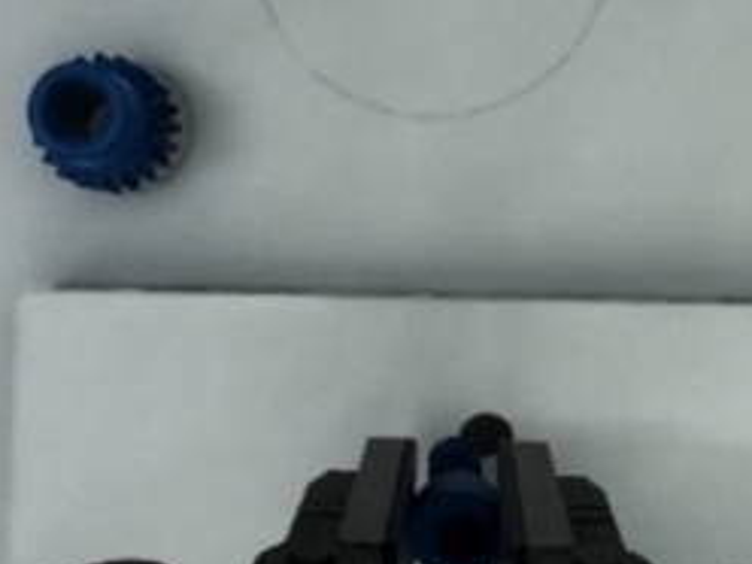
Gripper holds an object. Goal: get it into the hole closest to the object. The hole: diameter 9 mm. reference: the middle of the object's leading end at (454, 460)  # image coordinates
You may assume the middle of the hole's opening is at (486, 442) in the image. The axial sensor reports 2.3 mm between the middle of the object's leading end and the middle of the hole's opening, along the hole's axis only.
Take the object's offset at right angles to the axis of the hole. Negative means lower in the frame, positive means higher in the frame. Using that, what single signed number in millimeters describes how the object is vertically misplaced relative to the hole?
-2.6 mm

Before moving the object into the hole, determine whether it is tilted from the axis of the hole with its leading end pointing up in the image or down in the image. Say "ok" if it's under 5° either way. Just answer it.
up

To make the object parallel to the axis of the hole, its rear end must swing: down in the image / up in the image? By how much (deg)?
11° up

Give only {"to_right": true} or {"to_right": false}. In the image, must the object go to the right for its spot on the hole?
{"to_right": true}

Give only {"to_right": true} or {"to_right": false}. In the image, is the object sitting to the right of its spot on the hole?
{"to_right": false}

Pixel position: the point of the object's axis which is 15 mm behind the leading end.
(456, 497)

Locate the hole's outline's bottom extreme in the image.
(486, 470)

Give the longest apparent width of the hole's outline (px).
58

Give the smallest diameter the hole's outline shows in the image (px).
56

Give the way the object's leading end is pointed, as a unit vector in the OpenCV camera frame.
[-0.04, -0.15, 0.99]

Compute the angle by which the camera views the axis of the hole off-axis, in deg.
8

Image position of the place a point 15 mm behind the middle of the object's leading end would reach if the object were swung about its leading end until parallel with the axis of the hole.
(453, 476)

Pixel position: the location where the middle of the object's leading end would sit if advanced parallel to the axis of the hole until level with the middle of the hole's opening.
(454, 458)

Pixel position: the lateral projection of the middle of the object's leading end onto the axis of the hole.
(486, 443)
